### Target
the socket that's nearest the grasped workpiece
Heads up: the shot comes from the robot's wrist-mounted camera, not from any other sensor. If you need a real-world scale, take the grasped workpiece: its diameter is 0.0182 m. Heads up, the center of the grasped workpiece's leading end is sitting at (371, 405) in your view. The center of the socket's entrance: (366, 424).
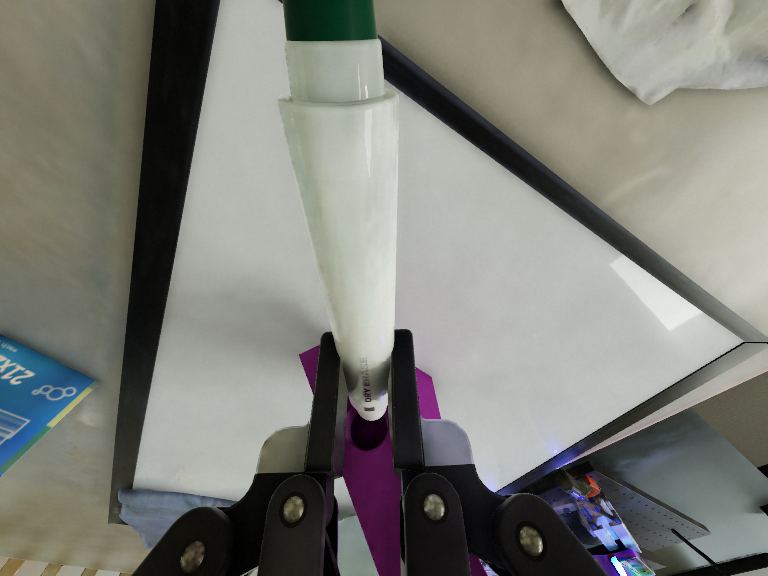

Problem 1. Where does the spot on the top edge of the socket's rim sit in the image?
(366, 400)
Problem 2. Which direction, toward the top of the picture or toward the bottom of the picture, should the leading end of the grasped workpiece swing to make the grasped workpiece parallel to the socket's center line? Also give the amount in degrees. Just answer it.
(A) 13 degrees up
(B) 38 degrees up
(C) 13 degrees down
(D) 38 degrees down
A
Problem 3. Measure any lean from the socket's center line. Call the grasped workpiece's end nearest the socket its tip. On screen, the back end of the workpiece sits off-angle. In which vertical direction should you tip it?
Down
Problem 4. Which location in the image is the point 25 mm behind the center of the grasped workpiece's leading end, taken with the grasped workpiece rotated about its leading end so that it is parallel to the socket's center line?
(369, 394)
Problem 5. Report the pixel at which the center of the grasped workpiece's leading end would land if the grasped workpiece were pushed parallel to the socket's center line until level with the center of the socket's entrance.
(372, 406)
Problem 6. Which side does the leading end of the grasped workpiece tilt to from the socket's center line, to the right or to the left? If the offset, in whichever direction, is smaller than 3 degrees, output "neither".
neither
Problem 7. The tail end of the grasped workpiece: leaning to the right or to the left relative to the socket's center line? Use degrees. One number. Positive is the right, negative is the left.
-1
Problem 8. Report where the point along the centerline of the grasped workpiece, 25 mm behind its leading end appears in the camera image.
(369, 378)
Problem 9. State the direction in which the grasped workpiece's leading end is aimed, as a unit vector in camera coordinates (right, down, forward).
[0.01, 0.71, 0.70]
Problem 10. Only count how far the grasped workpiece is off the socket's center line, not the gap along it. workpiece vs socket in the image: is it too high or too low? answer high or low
high
